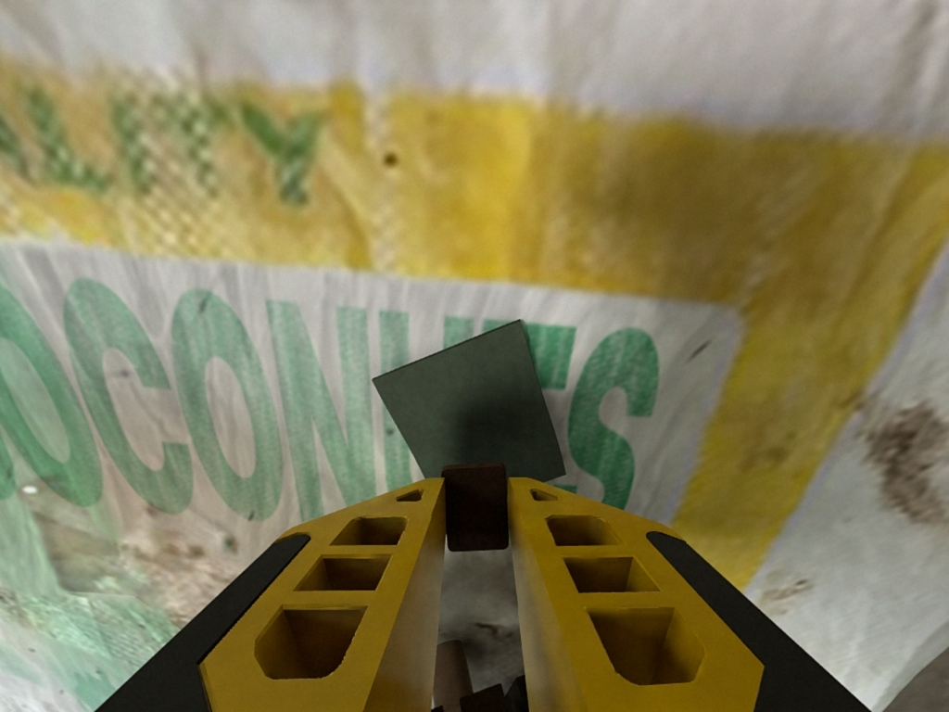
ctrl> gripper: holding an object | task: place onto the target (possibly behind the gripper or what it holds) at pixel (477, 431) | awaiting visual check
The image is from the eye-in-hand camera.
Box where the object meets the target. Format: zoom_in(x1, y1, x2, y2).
zoom_in(250, 220, 640, 610)
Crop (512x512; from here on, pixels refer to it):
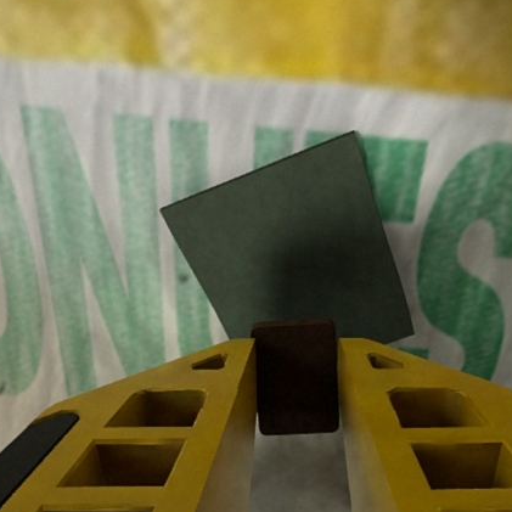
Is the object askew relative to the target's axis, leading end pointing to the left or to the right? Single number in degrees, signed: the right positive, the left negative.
-1.0
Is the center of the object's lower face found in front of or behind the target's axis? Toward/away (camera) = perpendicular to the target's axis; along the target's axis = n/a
Behind
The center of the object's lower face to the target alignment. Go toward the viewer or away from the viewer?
Toward
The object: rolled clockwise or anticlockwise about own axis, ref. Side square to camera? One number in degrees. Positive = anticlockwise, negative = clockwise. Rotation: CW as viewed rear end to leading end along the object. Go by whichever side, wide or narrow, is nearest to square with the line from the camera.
3.3
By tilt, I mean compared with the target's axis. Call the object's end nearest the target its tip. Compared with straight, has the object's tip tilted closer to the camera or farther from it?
Farther from the camera.
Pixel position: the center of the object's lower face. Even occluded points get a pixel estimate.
[296, 375]
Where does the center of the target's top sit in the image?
[298, 278]
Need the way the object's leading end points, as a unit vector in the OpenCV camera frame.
[0.00, -0.22, 0.97]
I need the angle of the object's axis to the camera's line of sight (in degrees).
35.3°
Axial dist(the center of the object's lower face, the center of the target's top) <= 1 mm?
No
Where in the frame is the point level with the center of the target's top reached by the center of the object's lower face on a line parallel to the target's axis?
[298, 298]
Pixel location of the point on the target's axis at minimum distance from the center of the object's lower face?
[296, 352]
